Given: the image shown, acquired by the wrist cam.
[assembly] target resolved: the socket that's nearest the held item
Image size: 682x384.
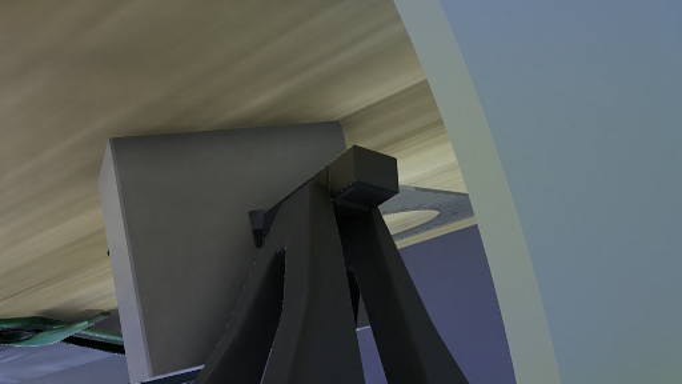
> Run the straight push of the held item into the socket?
No. Tilt the held item's back end 11° left and 8° down in the image, pivoting on its leading end. Turn it 17° counterclockwise, as seen from its back end. Move the held item 1 mm left and 3 mm up in the image. Then guide it straight in.

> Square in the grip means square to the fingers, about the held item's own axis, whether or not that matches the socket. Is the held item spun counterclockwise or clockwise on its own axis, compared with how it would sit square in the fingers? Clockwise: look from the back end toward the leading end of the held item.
Counterclockwise
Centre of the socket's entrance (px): [275, 226]
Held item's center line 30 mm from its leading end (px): [353, 185]
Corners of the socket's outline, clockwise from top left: [247, 211], [293, 204], [302, 241], [255, 248]
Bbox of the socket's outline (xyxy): [247, 204, 302, 248]
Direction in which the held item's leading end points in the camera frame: [-0.56, 0.39, 0.73]
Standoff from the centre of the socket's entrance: 4 mm
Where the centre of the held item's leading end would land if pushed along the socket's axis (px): [276, 238]
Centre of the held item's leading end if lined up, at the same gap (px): [280, 221]
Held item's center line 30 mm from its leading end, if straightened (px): [329, 198]
